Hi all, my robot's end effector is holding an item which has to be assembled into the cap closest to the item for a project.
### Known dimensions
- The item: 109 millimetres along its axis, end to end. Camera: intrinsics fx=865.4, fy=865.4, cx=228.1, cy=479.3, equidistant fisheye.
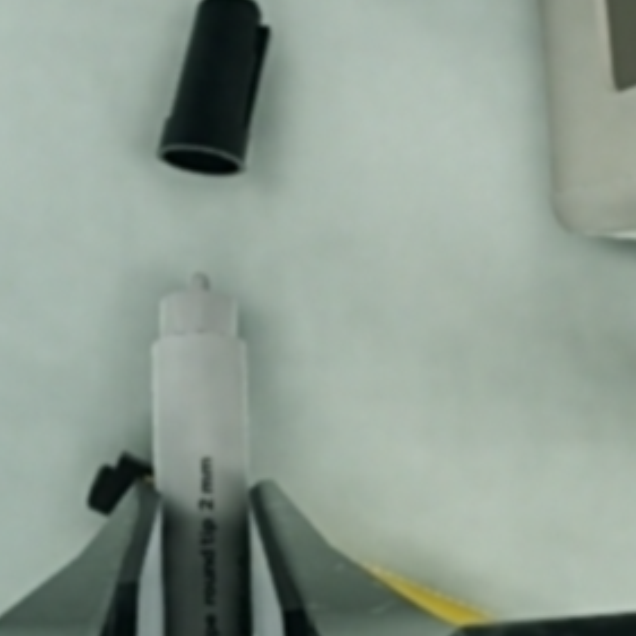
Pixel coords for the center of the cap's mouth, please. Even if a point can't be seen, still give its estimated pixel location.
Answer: (200, 161)
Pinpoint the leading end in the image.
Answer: (199, 272)
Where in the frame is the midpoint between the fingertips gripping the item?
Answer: (201, 475)
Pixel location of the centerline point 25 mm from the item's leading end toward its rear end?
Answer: (202, 413)
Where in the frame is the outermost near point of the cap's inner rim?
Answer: (202, 150)
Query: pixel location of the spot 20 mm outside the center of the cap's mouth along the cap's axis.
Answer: (181, 268)
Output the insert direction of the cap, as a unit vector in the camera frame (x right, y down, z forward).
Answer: [0.16, -0.99, -0.05]
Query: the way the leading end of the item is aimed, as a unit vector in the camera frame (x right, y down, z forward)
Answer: [-0.03, -0.99, 0.11]
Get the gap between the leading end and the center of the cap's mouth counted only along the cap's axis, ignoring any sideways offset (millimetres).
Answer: 20.6
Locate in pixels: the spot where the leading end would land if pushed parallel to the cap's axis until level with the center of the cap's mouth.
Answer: (218, 162)
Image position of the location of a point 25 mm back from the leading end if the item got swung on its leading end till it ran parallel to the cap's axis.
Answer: (175, 414)
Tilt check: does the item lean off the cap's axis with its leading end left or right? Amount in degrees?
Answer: 10 degrees left
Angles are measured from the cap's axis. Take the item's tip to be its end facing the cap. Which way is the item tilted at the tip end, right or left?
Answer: Left
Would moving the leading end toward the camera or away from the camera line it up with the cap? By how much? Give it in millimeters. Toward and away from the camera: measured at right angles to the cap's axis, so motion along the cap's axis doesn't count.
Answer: 1.7 mm away
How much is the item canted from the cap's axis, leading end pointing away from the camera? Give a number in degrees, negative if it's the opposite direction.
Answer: 10
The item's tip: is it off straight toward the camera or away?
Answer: Away, by 10°.
